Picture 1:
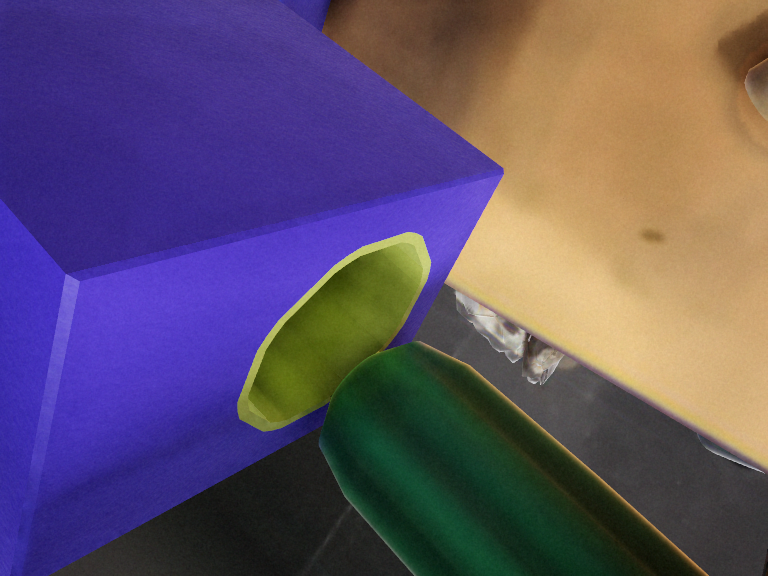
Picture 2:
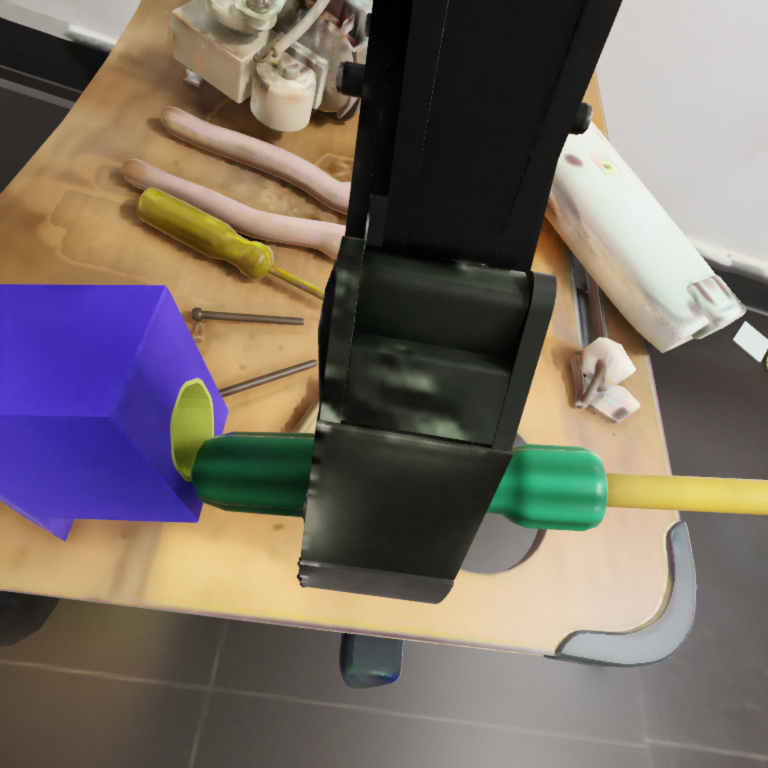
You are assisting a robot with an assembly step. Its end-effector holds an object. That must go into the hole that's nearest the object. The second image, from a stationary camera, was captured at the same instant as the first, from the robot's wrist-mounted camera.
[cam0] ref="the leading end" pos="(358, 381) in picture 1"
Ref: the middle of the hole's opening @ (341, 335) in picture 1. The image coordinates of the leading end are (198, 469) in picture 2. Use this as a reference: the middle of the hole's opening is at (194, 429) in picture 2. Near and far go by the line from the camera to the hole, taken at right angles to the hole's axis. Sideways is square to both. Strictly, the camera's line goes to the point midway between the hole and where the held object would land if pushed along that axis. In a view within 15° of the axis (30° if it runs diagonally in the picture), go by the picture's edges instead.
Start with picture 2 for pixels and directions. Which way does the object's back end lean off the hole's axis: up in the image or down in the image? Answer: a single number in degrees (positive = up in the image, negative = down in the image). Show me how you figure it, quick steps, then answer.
Leading end at (198, 469)
50 mm back along its center line: (367, 477)
If it were straight, that would be at (367, 473)
The difference has a component of 3.9 px down in the image
At about 3.53 px/mm, that's 3.9 / 3.53 = 1.1 mm
Its back end leans asin(1.1 / 50) = 1° that way, so its leading end points up in the image
Answer: -1
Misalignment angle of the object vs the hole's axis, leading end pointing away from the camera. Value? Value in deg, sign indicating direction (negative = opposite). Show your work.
If it were straight, the object would be seen about 67° from end-on
It's seen about 68° from end-on
Its back end leans 68 - 67 = 1° farther from the camera, so its leading end points closer to the camera
Answer: -1
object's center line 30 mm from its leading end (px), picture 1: (531, 552)
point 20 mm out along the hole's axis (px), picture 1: (463, 453)
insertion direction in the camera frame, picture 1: [-0.69, -0.62, 0.38]
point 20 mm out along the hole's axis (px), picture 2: (261, 430)
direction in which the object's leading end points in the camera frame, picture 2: [-1.00, -0.04, 0.06]
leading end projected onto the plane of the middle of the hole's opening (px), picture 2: (192, 468)
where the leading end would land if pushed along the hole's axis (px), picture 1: (349, 373)
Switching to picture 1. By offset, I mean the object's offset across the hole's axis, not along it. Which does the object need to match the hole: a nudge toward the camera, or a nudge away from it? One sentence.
It needs a nudge toward the camera.
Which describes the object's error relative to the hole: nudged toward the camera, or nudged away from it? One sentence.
It's nudged away from the camera.
